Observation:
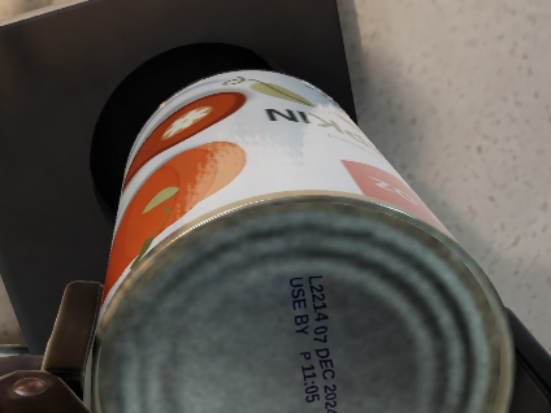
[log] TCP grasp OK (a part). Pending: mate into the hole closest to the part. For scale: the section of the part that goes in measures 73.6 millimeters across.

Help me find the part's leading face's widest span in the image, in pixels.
247 px

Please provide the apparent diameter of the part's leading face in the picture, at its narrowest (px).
230 px

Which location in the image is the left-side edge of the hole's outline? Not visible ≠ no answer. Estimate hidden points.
x=89, y=164

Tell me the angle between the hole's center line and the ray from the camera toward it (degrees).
17°

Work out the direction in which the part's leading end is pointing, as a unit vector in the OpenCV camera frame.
[0.03, -0.39, 0.92]

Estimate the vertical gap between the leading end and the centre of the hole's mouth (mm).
20 mm

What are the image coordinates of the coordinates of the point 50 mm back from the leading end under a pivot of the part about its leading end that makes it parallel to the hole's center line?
x=290, y=248

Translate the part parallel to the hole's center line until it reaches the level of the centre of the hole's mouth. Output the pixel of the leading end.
x=231, y=174

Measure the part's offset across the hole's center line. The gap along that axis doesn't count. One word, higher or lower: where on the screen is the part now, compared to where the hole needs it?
lower

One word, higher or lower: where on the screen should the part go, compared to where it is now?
higher

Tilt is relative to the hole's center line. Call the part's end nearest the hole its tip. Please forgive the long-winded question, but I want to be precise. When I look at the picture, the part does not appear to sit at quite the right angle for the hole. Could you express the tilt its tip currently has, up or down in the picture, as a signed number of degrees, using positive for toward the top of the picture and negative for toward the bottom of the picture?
+3°

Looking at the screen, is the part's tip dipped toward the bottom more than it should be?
No

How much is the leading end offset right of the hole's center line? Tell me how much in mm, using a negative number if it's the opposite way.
9

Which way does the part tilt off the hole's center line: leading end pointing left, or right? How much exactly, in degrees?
right, 8°

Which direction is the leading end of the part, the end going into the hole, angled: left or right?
right
